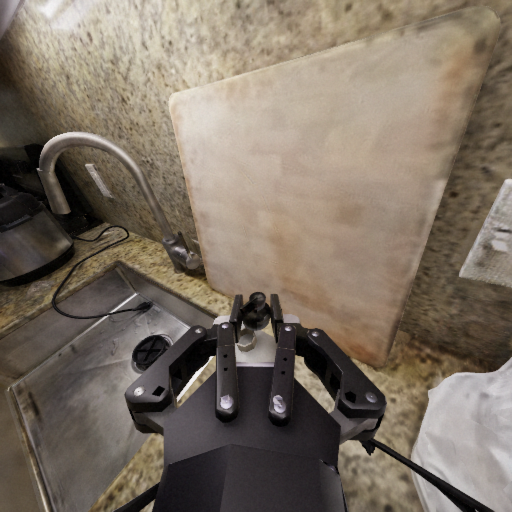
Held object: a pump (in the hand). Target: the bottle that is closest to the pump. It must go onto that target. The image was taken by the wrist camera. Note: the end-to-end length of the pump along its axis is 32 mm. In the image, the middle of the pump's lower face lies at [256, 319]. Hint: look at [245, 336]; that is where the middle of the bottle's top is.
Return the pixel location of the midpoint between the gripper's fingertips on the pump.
[256, 304]
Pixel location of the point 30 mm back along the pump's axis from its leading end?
[257, 297]
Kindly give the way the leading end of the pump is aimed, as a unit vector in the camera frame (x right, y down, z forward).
[-0.03, 0.79, 0.61]
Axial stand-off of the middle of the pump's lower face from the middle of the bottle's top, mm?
6 mm
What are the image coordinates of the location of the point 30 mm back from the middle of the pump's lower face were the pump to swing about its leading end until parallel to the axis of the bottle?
[250, 297]
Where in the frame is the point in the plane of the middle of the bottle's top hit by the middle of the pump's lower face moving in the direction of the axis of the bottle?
[257, 323]
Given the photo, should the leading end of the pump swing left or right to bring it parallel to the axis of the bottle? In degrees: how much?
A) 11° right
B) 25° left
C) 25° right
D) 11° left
A
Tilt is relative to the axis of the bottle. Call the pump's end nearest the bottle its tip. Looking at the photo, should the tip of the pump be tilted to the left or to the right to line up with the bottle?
To the right.
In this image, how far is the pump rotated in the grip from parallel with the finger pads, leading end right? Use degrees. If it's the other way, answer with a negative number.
-3
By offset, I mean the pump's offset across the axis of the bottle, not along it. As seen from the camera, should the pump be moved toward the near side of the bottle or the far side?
near
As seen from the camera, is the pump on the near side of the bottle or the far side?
far
